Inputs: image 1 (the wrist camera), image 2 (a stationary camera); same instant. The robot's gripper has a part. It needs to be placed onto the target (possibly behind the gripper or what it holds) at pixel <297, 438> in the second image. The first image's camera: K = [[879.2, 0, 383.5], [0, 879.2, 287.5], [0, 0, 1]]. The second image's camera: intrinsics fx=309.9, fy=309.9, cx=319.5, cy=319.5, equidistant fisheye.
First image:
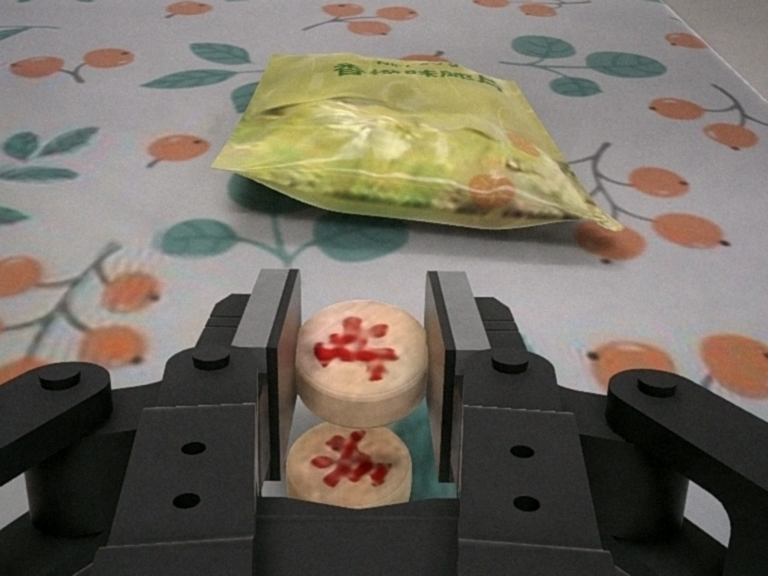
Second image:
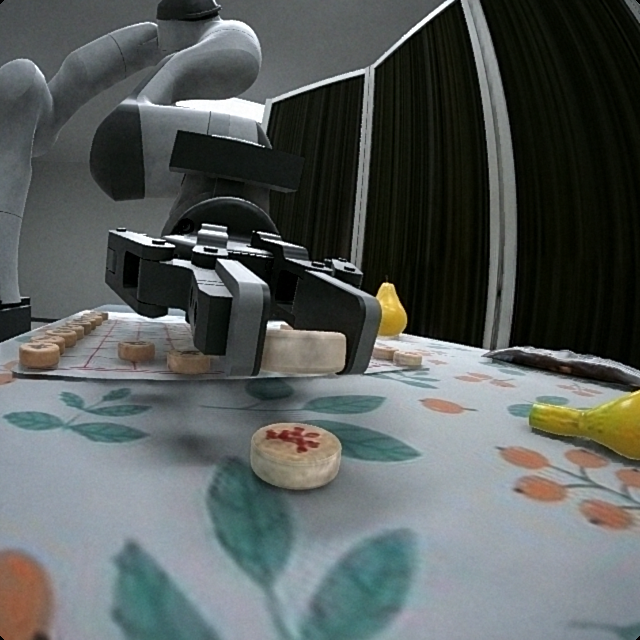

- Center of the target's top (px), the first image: (349,458)
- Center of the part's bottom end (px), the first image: (362,380)
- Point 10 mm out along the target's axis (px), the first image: (349,420)
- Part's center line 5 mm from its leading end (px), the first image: (362,361)
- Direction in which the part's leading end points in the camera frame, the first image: [-0.02, 0.75, 0.66]
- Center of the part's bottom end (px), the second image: (295,368)
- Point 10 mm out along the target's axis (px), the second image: (300,404)
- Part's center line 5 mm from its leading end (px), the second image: (296,349)
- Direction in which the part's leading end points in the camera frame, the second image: [-0.05, 1.00, -0.06]
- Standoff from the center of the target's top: 20 mm
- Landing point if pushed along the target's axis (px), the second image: (289,439)
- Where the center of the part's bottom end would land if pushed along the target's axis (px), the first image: (360,458)
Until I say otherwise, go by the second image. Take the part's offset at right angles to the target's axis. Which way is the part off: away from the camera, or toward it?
toward
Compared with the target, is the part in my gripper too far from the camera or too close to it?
It's too close to the camera.
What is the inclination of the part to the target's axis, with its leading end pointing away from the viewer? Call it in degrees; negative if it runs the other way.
-7
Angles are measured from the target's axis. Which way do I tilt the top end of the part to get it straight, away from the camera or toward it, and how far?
Toward the camera, 7 degrees
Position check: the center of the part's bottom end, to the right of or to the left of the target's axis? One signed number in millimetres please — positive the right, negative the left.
-2
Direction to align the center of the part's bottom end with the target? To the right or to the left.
Right
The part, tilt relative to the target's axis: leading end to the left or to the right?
Right
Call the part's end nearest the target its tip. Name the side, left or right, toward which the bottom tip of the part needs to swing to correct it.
left
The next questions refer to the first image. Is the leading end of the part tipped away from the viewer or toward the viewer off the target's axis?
Away
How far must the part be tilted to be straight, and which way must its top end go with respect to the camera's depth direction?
7 degrees, top end away from the camera
